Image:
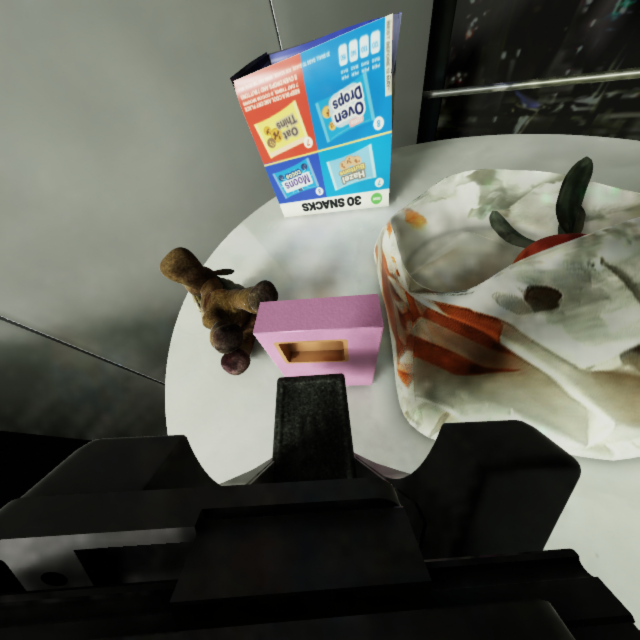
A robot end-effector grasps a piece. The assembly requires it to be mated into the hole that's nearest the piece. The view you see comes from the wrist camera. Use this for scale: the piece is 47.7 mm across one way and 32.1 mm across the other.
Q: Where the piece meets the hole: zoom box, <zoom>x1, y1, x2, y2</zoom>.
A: <zoom>210, 290, 400, 480</zoom>
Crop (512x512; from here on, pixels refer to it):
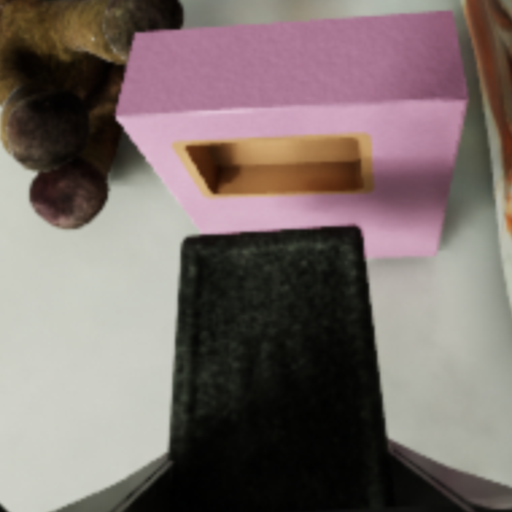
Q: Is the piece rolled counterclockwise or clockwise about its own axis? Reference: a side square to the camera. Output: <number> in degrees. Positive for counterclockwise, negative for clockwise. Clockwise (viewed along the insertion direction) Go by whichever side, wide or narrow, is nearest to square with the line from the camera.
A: 3.8
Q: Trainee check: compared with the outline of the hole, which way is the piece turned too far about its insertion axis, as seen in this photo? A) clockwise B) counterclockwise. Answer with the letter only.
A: A
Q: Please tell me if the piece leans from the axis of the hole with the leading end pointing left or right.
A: Left
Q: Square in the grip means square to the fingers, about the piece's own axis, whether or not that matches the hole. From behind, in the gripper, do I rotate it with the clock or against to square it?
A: with
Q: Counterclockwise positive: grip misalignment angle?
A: +4.4°
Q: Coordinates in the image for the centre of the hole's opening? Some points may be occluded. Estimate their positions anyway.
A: [278, 169]
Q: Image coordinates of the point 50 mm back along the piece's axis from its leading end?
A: [282, 458]
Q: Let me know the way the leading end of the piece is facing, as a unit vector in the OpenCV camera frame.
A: [-0.05, -0.82, 0.56]
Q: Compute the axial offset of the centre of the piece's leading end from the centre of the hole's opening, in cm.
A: 2.5 cm
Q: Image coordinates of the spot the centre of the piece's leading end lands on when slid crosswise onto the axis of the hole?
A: [275, 247]
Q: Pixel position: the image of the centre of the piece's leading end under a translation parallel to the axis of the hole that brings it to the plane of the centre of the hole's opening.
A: [279, 168]
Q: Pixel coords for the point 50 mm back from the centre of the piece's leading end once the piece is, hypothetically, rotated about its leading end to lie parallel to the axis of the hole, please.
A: [266, 458]
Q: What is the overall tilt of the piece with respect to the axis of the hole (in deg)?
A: 4.4 degrees
